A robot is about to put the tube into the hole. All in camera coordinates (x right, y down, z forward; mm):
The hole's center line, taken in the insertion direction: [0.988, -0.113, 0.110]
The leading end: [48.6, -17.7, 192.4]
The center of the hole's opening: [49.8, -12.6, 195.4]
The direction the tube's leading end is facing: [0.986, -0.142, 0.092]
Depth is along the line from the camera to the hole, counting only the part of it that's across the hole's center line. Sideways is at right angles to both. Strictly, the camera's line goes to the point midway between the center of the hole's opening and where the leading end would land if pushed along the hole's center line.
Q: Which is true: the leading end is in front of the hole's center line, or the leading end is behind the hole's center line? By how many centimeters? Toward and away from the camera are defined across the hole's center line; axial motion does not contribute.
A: 0.26 cm in front

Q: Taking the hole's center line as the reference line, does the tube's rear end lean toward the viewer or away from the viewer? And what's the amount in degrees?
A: 0.9° away

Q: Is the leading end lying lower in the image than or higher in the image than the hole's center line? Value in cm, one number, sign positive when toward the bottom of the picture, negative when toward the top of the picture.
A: -0.53

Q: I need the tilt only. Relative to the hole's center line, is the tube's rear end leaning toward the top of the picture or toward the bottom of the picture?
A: down
